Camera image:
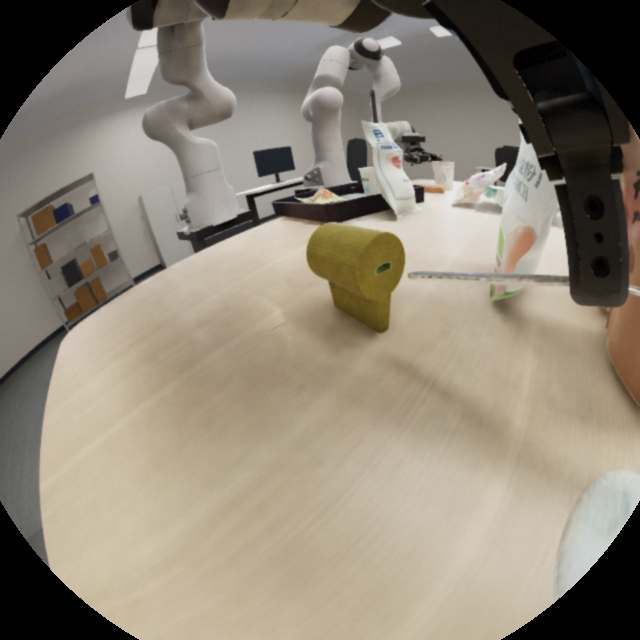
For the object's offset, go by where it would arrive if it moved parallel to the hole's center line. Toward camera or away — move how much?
1.7 mm away from the camera.

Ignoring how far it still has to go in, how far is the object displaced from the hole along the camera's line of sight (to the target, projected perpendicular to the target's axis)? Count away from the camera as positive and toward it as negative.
-1.7 mm

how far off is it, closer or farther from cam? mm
closer, 1.7 mm

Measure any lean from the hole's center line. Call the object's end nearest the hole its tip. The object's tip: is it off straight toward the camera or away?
Away, by 5°.

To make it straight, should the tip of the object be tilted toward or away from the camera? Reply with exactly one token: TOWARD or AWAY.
TOWARD

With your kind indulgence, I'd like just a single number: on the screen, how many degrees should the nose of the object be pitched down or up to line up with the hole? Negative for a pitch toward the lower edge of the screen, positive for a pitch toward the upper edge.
+15°

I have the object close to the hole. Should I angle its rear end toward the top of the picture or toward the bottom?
Bottom

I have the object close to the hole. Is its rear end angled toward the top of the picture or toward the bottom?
Top

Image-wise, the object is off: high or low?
High
